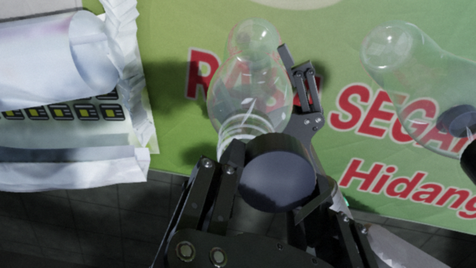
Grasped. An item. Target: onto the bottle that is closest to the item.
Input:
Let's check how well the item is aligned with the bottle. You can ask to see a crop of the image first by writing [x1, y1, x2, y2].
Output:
[160, 48, 380, 268]
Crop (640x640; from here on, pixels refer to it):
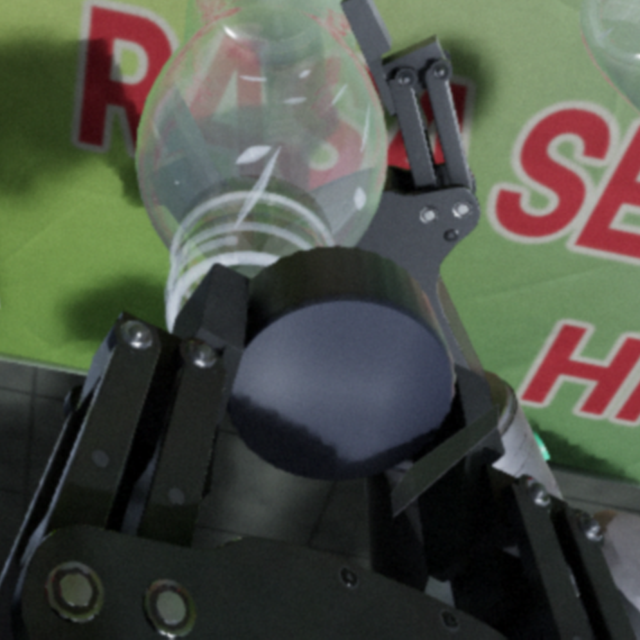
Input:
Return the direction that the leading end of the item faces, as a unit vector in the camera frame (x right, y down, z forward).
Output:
[0.00, -0.45, 0.89]
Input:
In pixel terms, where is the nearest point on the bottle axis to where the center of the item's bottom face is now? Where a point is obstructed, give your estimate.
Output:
x=246, y=342
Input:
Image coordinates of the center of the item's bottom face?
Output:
x=328, y=339
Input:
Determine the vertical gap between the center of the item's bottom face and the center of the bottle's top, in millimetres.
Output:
5.3 mm
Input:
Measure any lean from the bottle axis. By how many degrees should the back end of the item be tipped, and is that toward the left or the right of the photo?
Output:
4.5°, toward the left.
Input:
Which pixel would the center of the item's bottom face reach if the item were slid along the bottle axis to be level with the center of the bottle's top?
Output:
x=328, y=321
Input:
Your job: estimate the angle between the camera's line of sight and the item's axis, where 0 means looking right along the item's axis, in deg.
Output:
33.8°
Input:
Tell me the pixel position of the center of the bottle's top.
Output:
x=247, y=324
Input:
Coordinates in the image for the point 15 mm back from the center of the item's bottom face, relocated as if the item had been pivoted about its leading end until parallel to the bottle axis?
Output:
x=330, y=396
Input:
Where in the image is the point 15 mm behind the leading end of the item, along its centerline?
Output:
x=338, y=386
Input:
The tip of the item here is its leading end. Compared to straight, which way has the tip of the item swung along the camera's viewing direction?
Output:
Away from the camera
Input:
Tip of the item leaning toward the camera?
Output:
No
